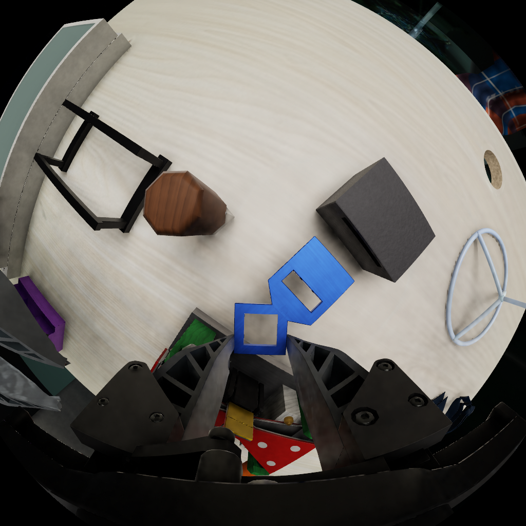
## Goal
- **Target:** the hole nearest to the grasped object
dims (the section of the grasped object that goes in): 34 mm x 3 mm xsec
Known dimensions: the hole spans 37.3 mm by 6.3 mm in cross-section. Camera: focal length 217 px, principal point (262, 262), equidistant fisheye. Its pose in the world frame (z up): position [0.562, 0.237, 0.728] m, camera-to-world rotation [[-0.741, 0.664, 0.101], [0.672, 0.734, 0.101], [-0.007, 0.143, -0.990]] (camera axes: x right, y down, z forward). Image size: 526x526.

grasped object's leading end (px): (334, 258)
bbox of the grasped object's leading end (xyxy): [313, 235, 354, 281]
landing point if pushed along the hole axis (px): (358, 236)
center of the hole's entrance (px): (362, 243)
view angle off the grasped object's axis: 73 degrees

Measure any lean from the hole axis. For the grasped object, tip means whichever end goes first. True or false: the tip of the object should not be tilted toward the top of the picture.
True

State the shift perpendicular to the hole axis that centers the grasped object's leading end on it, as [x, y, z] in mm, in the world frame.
[0.0, 4.6, -0.1]
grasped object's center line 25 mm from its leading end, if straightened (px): (301, 289)

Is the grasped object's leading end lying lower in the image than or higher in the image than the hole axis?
higher
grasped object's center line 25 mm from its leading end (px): (302, 290)
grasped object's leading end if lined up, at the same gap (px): (339, 265)

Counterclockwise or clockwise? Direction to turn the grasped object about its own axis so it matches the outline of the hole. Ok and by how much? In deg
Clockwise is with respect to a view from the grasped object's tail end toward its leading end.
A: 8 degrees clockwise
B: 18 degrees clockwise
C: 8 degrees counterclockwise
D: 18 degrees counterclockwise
A

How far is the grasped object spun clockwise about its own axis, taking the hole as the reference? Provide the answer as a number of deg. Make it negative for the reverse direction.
-8

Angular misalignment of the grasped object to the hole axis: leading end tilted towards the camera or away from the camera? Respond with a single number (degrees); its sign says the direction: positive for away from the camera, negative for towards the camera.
8

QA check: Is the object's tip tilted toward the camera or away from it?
The tip is tilted 8° away from the camera.

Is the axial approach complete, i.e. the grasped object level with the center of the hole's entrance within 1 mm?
no

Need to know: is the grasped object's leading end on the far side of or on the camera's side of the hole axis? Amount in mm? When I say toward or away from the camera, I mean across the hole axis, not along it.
1.6 mm to the camera's side

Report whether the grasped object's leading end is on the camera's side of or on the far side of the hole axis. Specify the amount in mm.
1.6 mm to the camera's side

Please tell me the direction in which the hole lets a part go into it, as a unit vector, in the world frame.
[-1.00, 0.00, 0.00]

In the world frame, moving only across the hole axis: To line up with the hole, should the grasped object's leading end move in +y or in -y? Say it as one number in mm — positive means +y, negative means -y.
4.6
